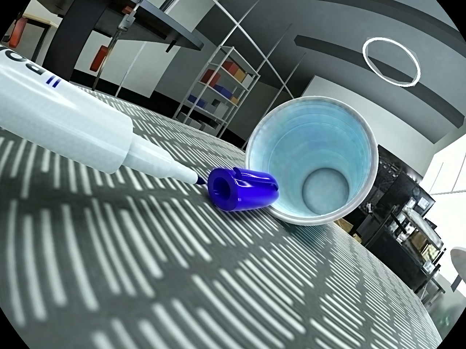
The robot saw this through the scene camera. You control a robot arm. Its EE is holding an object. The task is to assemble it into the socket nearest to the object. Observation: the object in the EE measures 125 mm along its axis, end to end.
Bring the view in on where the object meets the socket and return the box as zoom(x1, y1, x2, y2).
zoom(150, 130, 280, 260)
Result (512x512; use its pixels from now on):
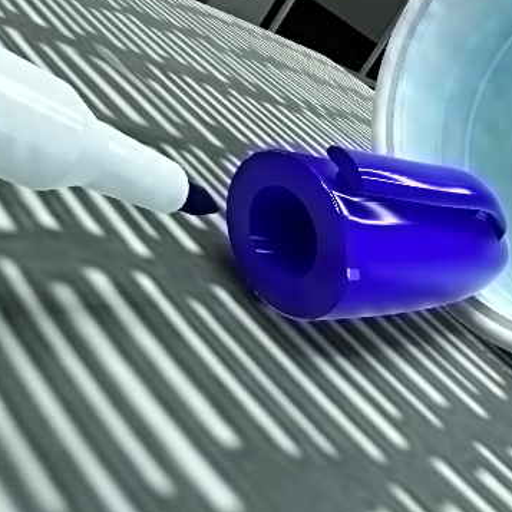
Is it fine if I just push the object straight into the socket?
Not yet. Tilt the object's rear end 11 degrees toward the bottom of the picture and 8 degrees further from the camera, pivoting on its leading end. Shift the object 1.8 mm toward the bottom of the picture and 3.0 mm further from the camera. Then push it straight in.
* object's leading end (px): (217, 208)
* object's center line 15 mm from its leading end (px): (110, 162)
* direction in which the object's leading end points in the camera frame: [0.48, 0.29, 0.83]
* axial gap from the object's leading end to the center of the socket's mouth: 13.2 mm
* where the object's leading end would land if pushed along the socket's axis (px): (303, 218)
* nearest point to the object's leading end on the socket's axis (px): (196, 224)
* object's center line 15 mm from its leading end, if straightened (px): (89, 194)
